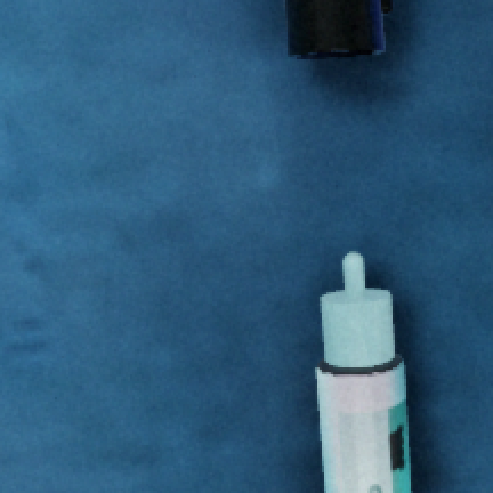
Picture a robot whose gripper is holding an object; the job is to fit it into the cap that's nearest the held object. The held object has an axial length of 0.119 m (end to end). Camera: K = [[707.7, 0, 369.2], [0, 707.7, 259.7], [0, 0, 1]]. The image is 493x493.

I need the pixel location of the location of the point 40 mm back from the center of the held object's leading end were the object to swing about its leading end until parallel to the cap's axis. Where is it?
[368, 459]

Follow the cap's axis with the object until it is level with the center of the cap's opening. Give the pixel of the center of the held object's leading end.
[338, 54]

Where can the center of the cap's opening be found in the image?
[336, 54]

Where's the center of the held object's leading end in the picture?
[352, 252]

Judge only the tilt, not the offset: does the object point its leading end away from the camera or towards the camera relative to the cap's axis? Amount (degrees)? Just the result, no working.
away, 4°

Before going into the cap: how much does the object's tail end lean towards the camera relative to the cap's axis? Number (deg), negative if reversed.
4

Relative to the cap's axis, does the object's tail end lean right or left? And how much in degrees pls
0°

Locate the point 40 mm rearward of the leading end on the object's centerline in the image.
[367, 466]

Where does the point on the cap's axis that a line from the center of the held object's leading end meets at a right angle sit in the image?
[351, 251]

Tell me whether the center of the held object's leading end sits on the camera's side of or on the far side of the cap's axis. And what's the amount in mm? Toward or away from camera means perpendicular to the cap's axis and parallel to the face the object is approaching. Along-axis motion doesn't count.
Can't tell exactly from this view: probably between 12 mm to the camera's side and 11 mm to the far side. I'd look again from closer, or from another side.

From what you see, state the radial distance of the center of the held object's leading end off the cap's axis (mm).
0 mm
